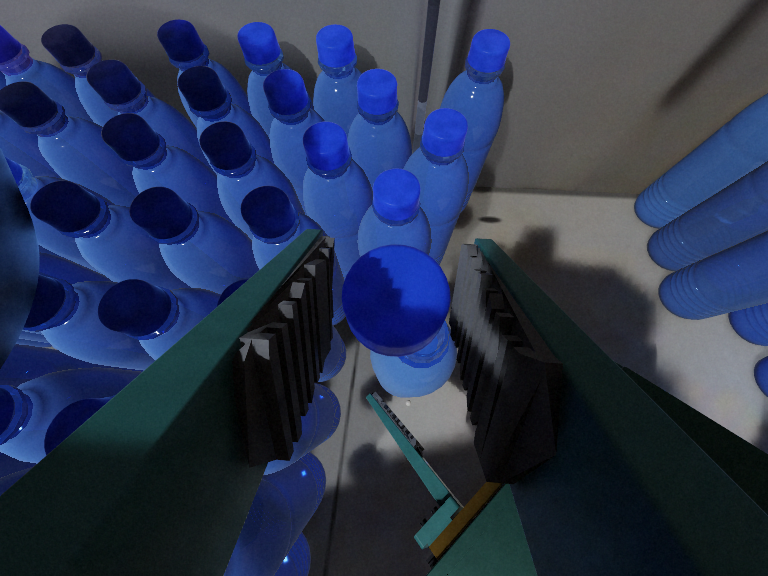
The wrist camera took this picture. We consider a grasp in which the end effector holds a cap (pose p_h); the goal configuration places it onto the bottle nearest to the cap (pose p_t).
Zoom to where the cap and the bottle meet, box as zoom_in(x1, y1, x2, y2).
zoom_in(270, 230, 490, 450)
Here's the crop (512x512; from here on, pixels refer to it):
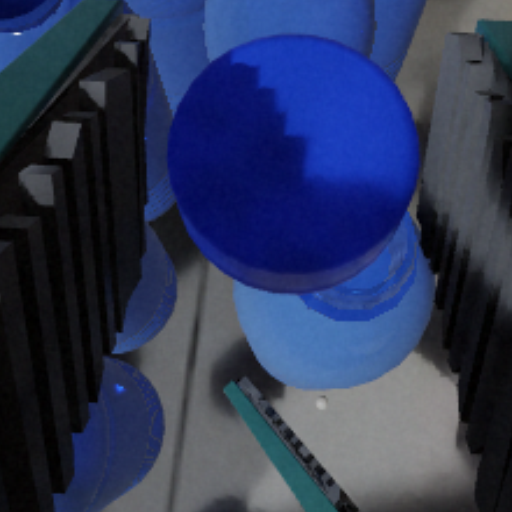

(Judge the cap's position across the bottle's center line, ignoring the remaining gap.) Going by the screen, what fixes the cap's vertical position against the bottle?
Bring it higher

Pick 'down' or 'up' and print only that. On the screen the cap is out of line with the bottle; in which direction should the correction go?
up

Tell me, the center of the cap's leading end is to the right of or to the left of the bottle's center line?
left

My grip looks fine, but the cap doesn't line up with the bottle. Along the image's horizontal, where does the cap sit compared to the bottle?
To the left of it.

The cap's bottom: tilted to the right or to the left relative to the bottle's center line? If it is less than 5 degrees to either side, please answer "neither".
neither
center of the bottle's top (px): (357,237)
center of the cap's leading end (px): (291,178)
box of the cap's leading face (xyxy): [176, 75, 406, 293]
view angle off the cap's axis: 17.1 degrees
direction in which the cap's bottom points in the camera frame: [0.01, 0.35, 0.94]

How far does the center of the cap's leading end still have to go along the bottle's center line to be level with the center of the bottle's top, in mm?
Can't tell exactly when looking along the axis: probably 50 to 66 mm. A look from the side would help.
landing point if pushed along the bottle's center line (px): (283,260)
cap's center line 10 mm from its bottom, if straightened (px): (293,153)
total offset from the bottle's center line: 16 mm
